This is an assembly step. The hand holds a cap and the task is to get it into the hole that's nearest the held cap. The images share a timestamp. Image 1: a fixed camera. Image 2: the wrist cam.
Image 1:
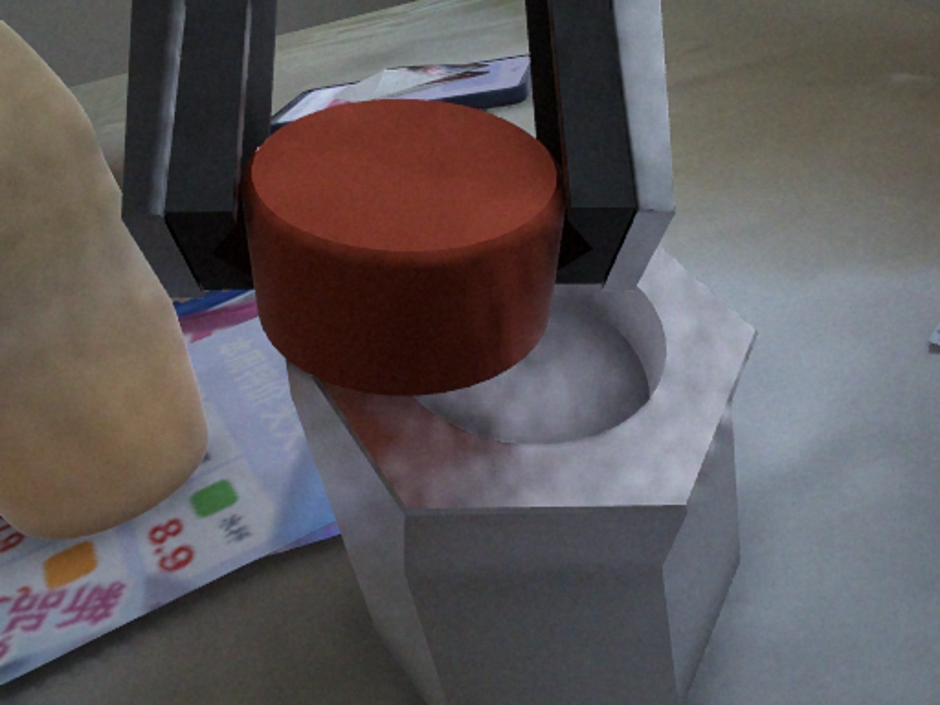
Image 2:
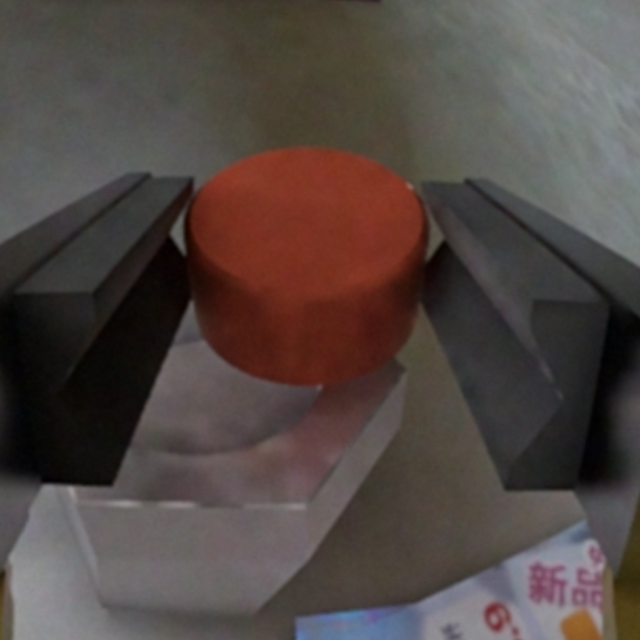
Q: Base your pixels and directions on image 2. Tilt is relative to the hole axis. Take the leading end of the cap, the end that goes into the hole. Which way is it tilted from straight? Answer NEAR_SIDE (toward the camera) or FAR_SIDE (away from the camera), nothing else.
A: FAR_SIDE
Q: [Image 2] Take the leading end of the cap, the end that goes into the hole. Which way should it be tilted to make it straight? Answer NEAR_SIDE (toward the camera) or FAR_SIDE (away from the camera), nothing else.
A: NEAR_SIDE
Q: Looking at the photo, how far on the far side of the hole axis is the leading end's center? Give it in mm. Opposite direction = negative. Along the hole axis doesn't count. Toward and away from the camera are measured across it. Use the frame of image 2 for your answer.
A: 3.1
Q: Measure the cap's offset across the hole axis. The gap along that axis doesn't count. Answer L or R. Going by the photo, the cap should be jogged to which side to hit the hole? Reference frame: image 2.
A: L
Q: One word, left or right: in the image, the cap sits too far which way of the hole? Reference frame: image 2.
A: right
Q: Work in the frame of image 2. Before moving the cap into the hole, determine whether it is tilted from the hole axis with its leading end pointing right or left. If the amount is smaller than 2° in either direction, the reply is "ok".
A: ok
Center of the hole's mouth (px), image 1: (525, 329)
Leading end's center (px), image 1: (405, 294)
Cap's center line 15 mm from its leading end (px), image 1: (406, 200)
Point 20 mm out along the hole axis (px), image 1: (540, 228)
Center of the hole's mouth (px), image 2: (207, 366)
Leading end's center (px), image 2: (306, 298)
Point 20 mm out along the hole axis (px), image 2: (196, 279)
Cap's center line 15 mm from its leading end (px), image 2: (306, 234)
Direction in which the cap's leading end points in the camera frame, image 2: [0.00, 0.61, 0.79]
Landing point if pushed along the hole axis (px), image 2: (306, 349)
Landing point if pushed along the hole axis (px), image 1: (405, 352)
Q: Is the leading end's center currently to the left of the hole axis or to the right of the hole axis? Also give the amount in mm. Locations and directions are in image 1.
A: Left, 17.7 mm
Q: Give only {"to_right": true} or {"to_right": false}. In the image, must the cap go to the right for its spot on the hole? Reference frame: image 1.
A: {"to_right": true}
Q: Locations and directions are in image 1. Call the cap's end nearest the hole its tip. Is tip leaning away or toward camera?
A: toward
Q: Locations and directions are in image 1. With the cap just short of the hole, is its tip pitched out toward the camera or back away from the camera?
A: Out toward the camera
